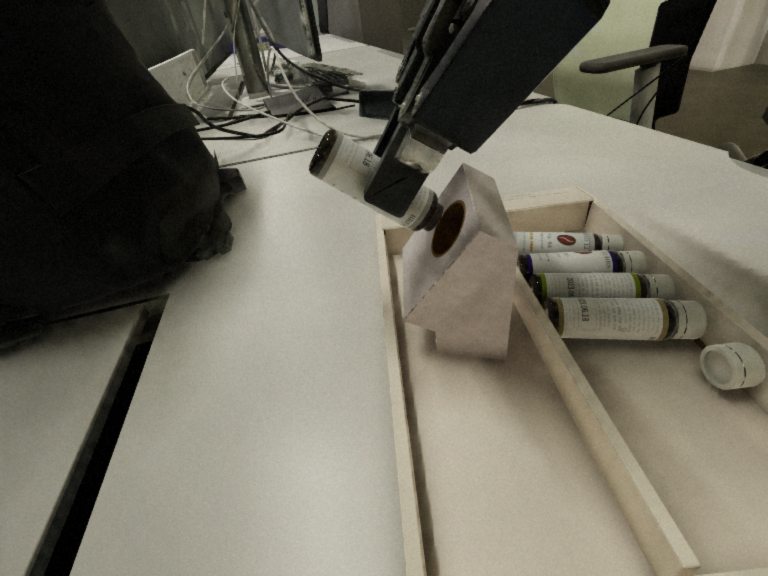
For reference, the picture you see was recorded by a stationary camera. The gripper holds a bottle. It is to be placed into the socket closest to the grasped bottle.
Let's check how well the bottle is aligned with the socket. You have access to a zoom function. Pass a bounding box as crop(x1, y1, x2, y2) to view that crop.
crop(300, 90, 520, 310)
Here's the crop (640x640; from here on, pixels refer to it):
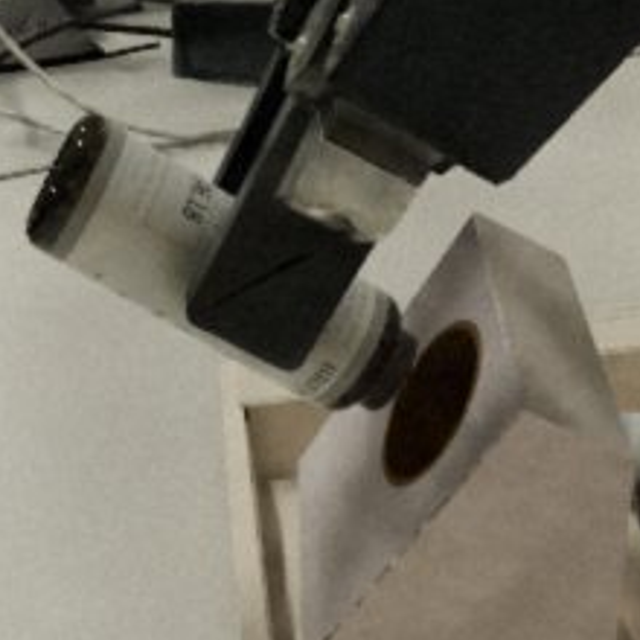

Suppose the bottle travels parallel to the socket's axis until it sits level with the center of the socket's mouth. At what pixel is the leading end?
(421, 387)

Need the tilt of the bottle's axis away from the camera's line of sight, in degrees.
67 degrees

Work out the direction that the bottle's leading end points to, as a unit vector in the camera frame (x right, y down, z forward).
[0.84, 0.40, 0.36]

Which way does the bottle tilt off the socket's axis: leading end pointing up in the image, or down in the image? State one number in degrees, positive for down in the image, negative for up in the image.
+6

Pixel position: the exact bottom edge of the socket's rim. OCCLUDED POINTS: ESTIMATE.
(394, 477)

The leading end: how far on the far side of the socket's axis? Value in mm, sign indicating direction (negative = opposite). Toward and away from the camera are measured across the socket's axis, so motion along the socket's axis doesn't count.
+6

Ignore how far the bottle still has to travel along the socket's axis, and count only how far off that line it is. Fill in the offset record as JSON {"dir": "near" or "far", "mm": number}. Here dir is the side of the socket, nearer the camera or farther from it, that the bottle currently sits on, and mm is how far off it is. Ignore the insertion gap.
{"dir": "far", "mm": 6}

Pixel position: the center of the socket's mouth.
(428, 404)

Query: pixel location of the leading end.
(390, 372)

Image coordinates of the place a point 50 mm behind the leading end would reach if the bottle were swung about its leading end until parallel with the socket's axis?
(140, 260)

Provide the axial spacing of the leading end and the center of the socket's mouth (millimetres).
7 mm

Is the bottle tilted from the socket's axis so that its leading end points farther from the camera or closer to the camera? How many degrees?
farther, 2 degrees
